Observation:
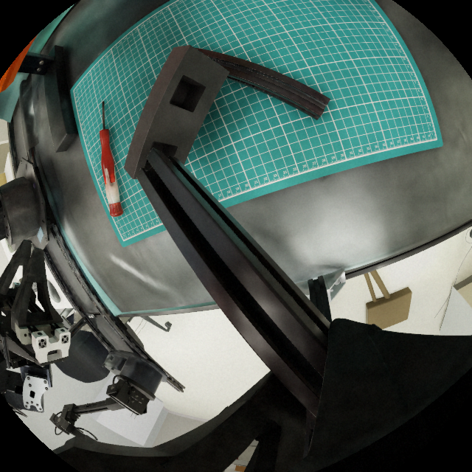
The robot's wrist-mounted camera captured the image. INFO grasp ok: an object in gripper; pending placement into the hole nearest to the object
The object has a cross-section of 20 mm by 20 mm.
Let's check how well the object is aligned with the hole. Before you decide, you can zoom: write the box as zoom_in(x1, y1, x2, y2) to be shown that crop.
zoom_in(60, 80, 250, 270)
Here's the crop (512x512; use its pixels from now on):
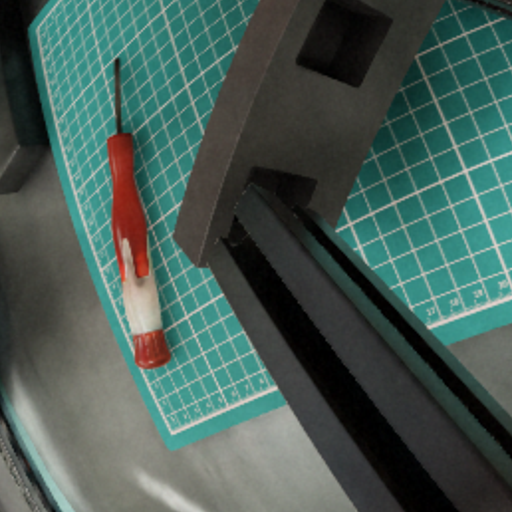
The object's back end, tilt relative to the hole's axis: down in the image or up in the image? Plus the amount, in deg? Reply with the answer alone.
6 degrees down
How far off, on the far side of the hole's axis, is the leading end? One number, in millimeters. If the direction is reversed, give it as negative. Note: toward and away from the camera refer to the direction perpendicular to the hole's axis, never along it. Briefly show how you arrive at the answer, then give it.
Leading end at [262, 236], hole at [272, 209]
Gap along the axis ≈ 26.8 mm
Pushed straight in, it lands at [219, 198]
Its miss has a component of 48.2 px towards the camera
Scale that way ≈ 3.02 px/mm
Offset = 48.2 / 3.02 = 16.0 mm
=> -16.0
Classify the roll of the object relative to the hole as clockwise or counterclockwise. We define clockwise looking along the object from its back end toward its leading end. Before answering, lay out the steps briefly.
Across its leading end, its midline runs from [241, 274] to [286, 198]
Matched to the hole, that would run from [247, 275] to [279, 196]
So it's rolled about 10° clockwise
=> clockwise
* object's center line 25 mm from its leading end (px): [308, 297]
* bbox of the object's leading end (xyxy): [204, 182, 319, 284]
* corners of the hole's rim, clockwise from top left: [252, 165], [318, 179], [291, 249], [226, 242]
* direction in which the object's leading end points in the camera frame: [-0.60, -0.68, 0.41]
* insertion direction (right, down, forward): [-0.69, -0.61, 0.40]
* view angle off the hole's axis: 35 degrees
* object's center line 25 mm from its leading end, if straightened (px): [319, 287]
